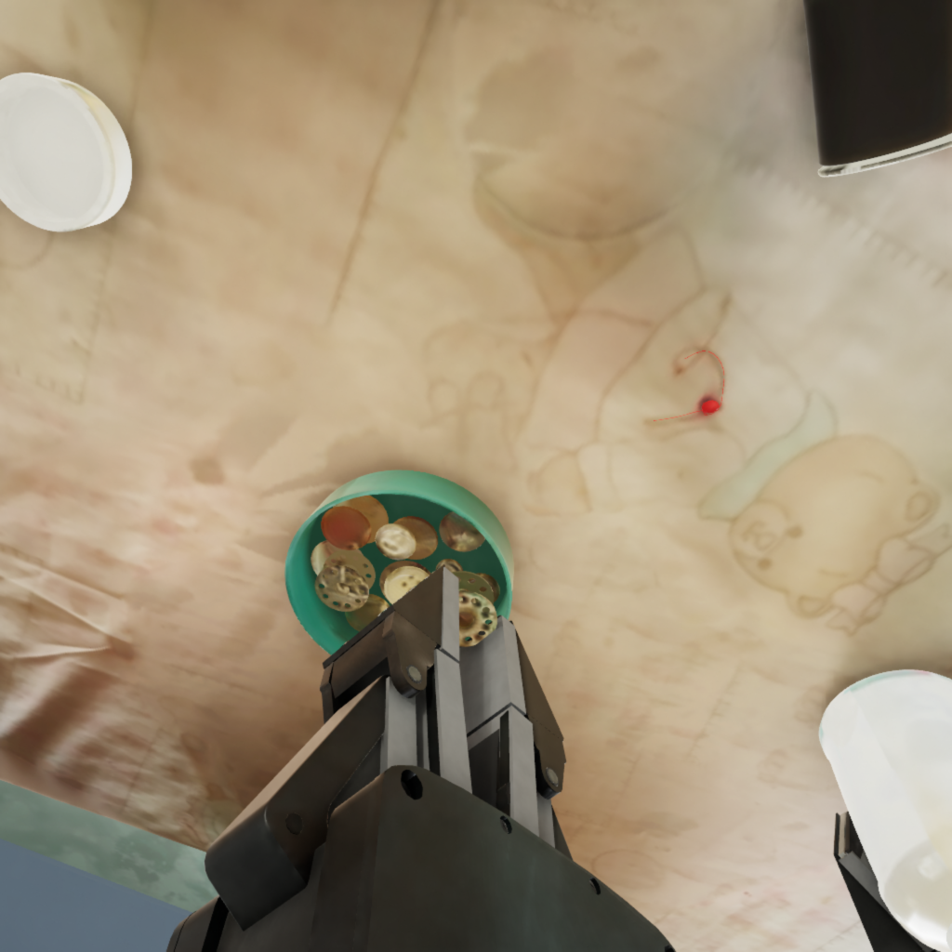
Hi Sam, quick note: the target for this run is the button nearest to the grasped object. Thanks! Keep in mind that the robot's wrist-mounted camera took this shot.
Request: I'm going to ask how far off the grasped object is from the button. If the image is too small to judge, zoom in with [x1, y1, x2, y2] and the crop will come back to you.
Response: [400, 490, 580, 670]
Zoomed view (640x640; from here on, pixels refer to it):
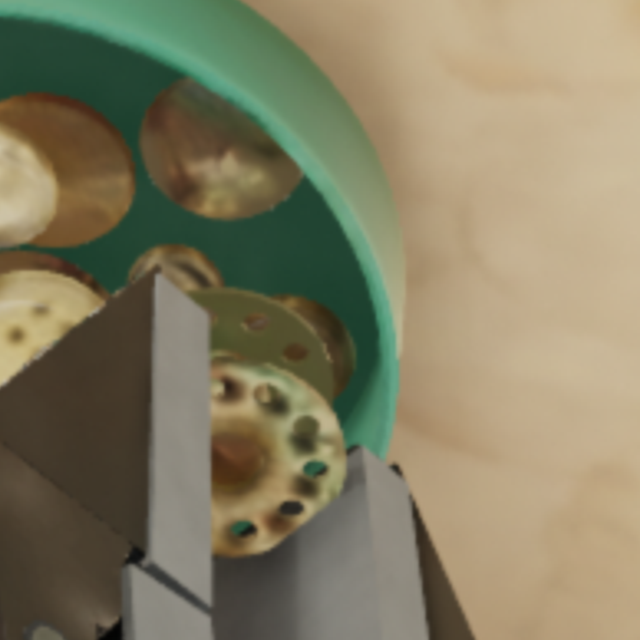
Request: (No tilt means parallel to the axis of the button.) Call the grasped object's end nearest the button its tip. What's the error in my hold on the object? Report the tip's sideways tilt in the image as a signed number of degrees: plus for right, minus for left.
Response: -8°
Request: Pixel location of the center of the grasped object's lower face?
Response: (220, 383)
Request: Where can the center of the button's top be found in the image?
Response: (222, 151)
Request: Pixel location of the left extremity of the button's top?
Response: (138, 132)
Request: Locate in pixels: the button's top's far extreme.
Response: (207, 222)
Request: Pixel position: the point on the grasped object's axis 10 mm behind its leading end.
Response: (222, 453)
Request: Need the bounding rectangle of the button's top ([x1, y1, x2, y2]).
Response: [139, 77, 305, 223]
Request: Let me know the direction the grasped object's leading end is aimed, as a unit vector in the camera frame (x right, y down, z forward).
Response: [-0.03, -0.44, 0.90]
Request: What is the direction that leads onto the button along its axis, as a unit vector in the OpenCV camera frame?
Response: [0.10, -0.43, 0.90]
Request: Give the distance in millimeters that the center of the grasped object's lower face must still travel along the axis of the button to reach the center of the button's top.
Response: 39.9 mm
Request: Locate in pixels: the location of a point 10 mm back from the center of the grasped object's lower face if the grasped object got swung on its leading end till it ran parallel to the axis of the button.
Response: (206, 452)
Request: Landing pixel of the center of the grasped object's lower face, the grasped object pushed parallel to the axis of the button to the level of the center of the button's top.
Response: (266, 155)
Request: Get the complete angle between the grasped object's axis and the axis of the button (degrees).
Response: 8
